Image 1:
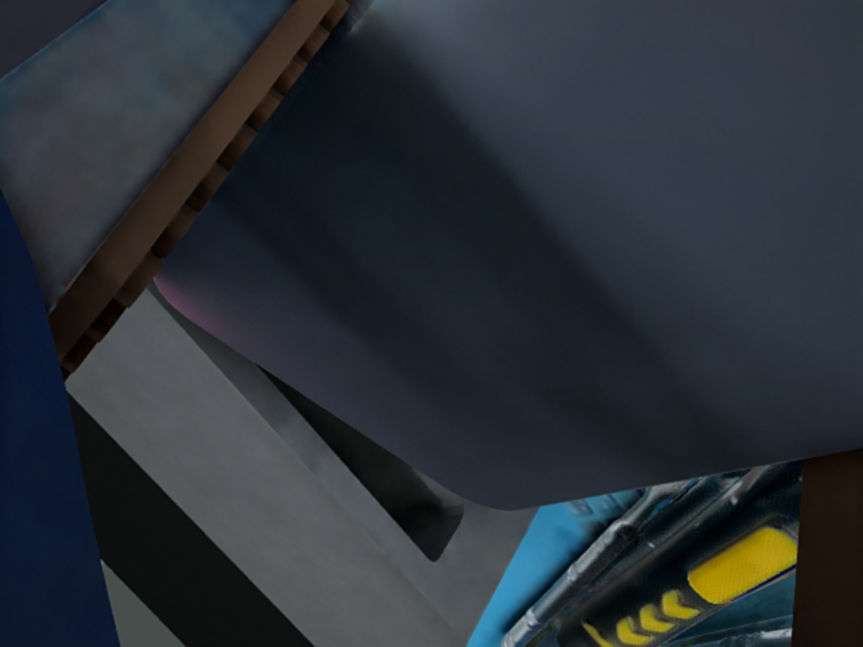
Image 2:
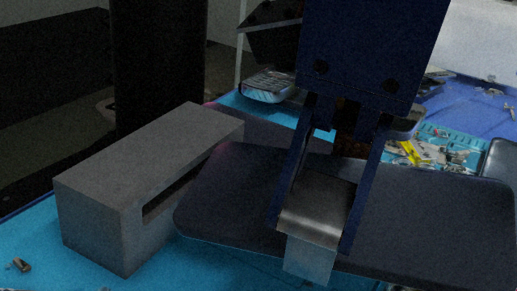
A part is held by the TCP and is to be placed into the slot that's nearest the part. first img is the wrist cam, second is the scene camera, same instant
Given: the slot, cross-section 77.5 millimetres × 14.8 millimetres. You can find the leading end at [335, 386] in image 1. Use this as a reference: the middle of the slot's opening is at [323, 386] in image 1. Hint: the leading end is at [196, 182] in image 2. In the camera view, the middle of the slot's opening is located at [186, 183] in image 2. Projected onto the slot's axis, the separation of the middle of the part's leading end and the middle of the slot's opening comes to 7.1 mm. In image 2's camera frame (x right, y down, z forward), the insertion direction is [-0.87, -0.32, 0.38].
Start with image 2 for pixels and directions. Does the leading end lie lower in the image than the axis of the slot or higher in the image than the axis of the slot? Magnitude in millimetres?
3 mm higher
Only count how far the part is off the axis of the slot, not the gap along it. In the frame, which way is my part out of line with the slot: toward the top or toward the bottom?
top
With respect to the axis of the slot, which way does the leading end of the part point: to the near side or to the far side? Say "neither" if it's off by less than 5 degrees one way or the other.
neither
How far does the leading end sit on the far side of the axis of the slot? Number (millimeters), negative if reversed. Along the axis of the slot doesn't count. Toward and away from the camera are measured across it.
-1
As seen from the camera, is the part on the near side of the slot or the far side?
near
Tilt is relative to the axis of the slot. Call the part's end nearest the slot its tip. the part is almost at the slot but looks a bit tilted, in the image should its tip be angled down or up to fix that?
its tip should be angled up.
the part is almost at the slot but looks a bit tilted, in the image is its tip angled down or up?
its tip is angled down.
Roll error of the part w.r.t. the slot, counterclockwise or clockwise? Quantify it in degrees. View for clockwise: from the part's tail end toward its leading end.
12 degrees counterclockwise
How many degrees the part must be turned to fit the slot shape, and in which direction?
12° clockwise
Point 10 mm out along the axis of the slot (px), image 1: [356, 374]
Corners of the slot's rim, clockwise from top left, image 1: [147, 241], [203, 194], [469, 507], [434, 566]
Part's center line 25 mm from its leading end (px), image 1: [403, 351]
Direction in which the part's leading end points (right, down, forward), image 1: [-0.48, 0.27, 0.83]
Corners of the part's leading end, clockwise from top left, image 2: [216, 143], [219, 155], [173, 228], [169, 215]
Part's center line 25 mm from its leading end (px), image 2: [235, 189]
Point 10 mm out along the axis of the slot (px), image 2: [200, 189]
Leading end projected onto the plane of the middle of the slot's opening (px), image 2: [187, 178]
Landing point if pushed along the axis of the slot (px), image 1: [312, 395]
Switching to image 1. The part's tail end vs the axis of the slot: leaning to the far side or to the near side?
Near side
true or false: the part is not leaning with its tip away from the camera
false
